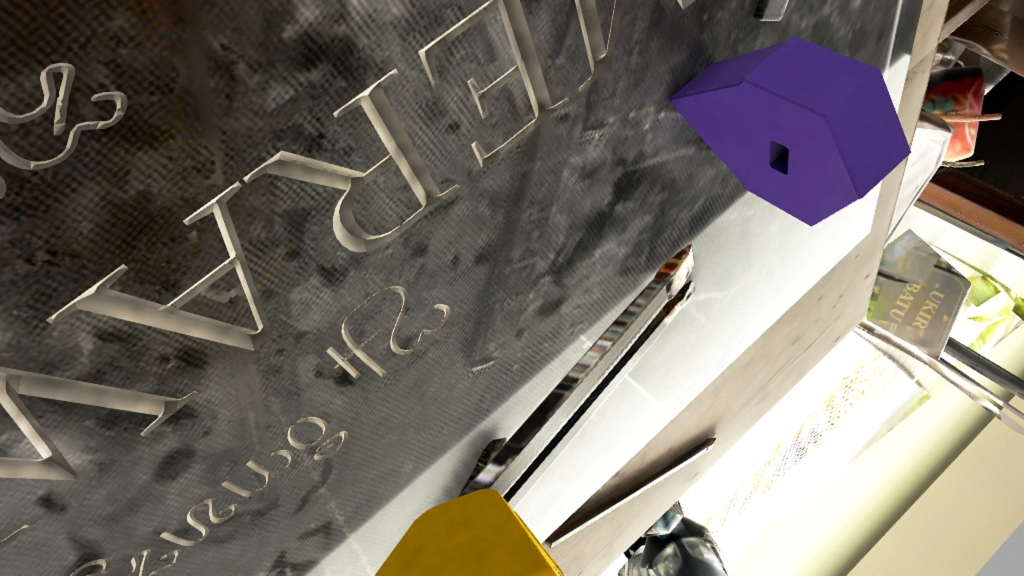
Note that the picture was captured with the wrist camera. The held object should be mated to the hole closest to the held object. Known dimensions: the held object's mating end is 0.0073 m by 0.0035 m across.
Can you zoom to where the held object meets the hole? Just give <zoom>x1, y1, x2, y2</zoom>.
<zoom>520, 80, 870, 430</zoom>
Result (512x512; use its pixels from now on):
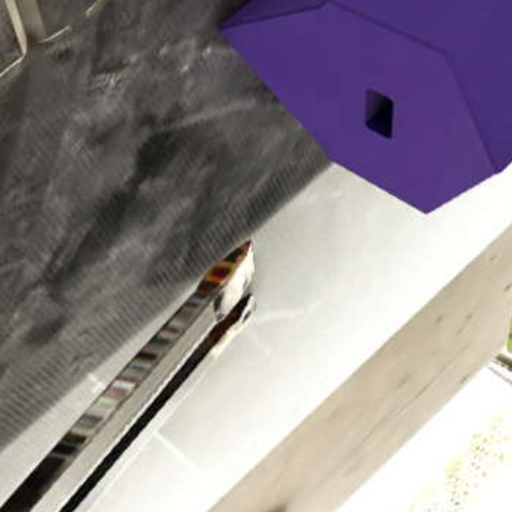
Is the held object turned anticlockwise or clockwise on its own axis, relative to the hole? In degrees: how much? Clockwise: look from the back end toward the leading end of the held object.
anticlockwise, 3 degrees
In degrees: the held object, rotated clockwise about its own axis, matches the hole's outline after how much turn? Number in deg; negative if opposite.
+3
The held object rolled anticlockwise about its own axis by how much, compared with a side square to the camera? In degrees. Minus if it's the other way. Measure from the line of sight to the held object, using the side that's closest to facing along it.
+29
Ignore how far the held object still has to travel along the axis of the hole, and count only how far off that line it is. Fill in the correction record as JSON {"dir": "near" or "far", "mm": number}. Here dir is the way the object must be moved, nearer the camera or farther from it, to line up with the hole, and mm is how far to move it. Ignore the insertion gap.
{"dir": "far", "mm": 3.4}
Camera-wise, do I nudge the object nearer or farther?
farther
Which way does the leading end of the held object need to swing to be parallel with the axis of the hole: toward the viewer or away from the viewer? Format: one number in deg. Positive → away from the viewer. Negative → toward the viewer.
-6
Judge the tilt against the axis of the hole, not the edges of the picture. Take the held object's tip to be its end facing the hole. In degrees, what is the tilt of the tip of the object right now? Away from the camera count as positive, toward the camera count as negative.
+6°
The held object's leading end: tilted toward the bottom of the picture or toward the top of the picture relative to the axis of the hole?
up
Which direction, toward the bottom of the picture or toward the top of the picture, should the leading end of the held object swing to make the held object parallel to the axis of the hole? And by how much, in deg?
down, 6 degrees
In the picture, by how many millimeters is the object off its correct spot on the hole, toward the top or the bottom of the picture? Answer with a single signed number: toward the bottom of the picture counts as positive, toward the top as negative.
+3.1 mm
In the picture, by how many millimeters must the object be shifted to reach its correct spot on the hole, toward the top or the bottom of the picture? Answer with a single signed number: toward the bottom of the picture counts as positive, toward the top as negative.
-3.1 mm
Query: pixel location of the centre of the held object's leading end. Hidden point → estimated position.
(252, 253)
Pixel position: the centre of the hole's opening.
(378, 113)
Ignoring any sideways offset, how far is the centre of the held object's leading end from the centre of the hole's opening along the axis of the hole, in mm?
32.6 mm
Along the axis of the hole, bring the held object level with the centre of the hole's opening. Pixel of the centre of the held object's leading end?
(402, 119)
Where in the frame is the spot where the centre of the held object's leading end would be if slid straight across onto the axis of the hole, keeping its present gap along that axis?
(230, 244)
